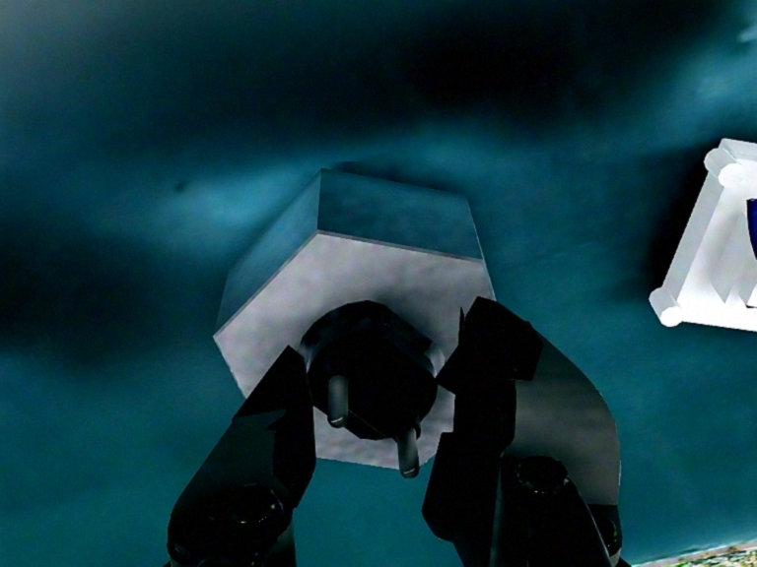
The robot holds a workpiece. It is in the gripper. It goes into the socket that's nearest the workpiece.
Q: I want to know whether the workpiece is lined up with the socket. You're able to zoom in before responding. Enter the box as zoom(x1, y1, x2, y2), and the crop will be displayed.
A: zoom(260, 270, 540, 550)
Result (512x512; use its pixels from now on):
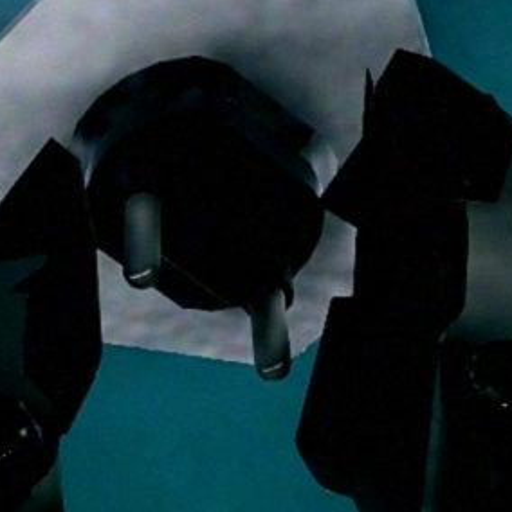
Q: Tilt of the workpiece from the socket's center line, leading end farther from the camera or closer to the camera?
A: farther
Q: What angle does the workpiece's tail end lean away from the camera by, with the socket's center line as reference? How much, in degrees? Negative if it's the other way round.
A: -4.5
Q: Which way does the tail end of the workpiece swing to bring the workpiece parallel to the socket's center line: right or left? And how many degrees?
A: left, 0.3°
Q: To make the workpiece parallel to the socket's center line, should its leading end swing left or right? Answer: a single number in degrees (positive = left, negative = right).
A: -0.3
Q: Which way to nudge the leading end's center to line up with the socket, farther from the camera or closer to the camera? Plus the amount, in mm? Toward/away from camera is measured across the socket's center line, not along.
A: 0 mm
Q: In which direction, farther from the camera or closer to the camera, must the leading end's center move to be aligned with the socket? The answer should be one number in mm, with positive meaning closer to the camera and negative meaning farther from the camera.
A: 0
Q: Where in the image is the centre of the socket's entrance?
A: (201, 170)
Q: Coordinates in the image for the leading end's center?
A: (203, 187)
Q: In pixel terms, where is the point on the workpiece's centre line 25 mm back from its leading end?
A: (208, 311)
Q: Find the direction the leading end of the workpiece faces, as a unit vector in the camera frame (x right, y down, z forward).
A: [-0.03, -0.45, 0.89]
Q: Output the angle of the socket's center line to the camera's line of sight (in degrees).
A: 36.6°
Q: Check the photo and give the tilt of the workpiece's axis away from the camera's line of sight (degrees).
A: 32.7°
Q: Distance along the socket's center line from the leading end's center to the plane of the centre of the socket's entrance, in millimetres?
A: 3 mm
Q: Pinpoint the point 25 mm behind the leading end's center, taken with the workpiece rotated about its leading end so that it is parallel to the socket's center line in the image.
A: (207, 326)
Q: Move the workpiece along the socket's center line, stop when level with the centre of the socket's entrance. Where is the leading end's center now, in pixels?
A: (202, 171)
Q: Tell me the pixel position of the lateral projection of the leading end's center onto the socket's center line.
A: (201, 186)
